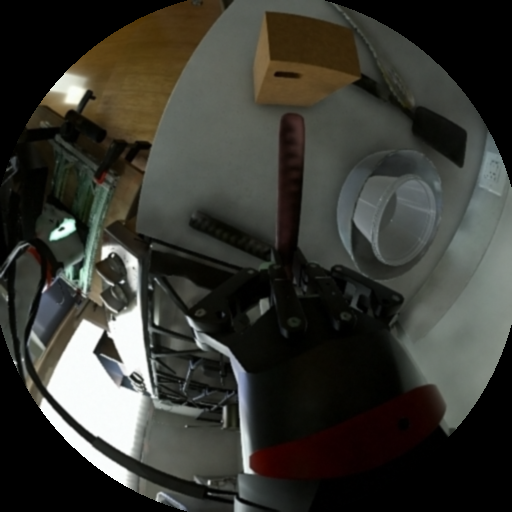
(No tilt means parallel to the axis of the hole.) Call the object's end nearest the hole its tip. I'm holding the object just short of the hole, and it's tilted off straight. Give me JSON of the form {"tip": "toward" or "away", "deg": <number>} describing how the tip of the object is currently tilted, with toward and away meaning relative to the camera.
{"tip": "toward", "deg": 4}

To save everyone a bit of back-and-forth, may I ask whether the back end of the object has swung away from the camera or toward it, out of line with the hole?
Away
